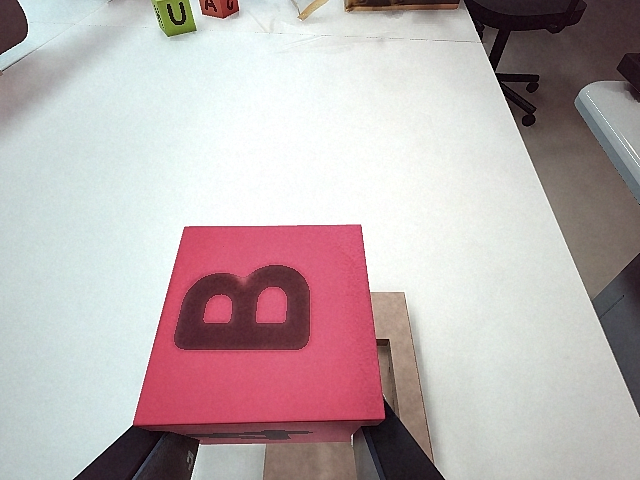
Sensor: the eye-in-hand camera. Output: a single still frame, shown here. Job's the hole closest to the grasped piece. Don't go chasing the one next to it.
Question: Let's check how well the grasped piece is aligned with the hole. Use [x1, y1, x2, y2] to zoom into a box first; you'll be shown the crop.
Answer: [70, 110, 440, 480]
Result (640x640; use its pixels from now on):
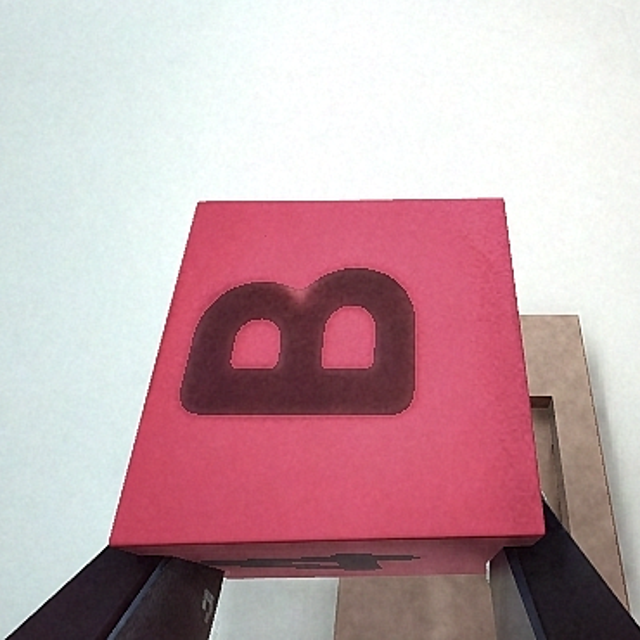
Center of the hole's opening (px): (478, 476)
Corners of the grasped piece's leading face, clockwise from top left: (265, 329), (481, 326), (500, 573), (226, 580)
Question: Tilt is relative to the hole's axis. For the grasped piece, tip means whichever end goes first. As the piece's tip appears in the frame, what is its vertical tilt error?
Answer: Tip tilted up
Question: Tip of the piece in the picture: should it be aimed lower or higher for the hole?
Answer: lower
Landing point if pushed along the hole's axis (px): (392, 524)
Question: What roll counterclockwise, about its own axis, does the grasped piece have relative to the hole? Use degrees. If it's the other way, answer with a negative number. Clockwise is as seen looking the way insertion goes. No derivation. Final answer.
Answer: +1
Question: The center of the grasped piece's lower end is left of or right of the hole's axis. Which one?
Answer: Left
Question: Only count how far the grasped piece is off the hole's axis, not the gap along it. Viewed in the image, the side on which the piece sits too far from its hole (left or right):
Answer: Left
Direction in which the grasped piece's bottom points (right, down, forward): [-0.01, 0.58, 0.82]
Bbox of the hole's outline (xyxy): [390, 395, 576, 572]
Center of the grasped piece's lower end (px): (369, 437)
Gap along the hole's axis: 79.3 mm
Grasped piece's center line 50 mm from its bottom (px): (341, 338)
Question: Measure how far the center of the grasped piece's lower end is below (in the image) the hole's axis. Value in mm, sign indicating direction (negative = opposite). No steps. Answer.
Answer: +14.7
